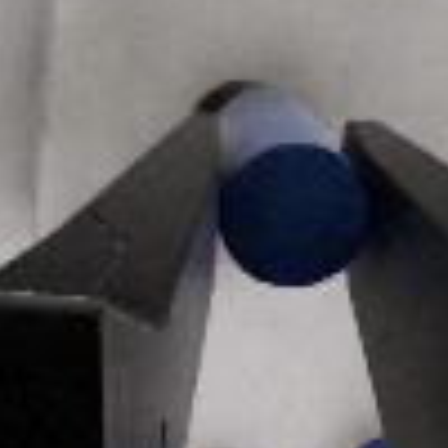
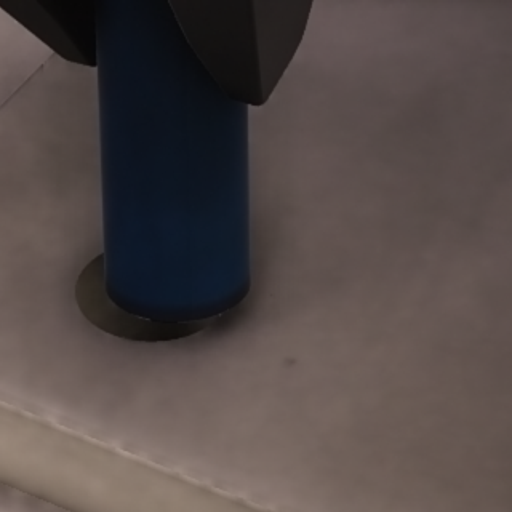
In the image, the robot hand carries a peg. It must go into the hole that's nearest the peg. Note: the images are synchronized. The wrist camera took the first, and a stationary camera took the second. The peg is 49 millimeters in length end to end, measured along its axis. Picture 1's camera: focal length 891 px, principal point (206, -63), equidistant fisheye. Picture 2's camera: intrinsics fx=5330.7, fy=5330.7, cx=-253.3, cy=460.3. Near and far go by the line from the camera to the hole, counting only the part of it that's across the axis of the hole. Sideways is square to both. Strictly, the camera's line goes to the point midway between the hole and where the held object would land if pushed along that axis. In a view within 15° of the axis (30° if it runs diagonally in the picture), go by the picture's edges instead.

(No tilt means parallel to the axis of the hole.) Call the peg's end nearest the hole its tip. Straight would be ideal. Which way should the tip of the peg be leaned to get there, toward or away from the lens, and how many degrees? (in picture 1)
Toward the lens, 8°

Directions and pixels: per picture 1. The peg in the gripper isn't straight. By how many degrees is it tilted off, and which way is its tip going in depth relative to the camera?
8°, tip away from the camera

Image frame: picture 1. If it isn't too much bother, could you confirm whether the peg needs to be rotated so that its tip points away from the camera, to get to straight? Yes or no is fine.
No

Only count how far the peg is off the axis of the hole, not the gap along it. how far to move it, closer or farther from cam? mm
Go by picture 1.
closer, 1.7 mm

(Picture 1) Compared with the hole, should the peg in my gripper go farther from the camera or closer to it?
It should go closer to the camera.

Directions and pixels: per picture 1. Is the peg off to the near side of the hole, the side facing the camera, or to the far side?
far

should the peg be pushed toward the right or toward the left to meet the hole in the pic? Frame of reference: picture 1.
toward the left

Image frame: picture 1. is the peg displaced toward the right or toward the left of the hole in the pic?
toward the right

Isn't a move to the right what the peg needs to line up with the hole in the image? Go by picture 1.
No
